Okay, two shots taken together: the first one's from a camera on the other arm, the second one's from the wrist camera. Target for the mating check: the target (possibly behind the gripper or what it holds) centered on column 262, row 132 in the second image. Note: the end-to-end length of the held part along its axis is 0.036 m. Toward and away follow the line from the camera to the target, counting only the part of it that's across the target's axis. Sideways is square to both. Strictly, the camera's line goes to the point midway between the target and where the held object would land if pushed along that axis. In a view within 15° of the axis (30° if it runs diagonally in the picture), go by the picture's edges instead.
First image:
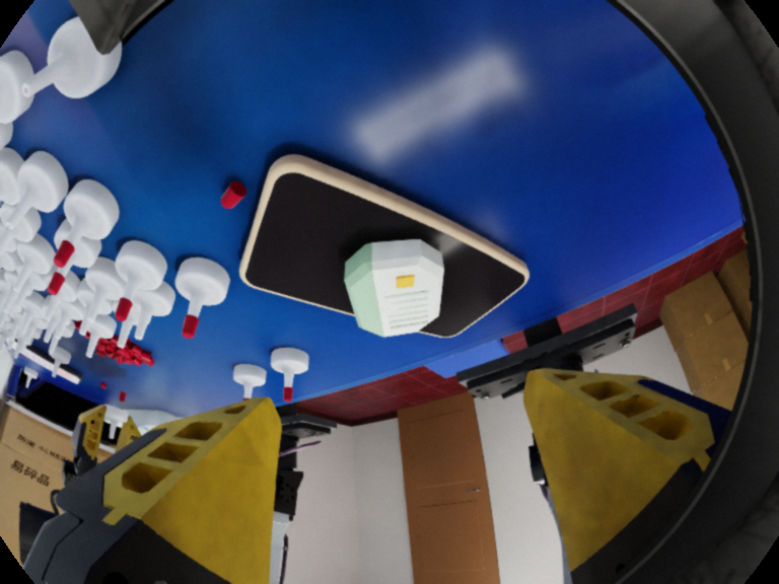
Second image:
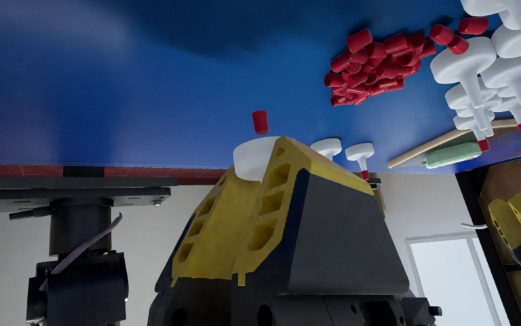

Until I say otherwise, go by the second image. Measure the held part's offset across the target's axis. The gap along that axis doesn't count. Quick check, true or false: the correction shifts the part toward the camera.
False
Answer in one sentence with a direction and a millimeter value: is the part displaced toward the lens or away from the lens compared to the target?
It is displaced 4 mm toward the lens.
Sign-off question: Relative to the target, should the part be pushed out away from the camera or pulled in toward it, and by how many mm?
Out away from the camera, 4 mm
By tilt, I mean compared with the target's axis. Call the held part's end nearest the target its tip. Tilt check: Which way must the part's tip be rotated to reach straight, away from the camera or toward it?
The tip must be rotated 2° toward the camera.
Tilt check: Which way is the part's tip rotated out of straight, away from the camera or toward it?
The tip is rotated 2° away from the camera.
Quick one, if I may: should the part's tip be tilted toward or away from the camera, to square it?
Toward
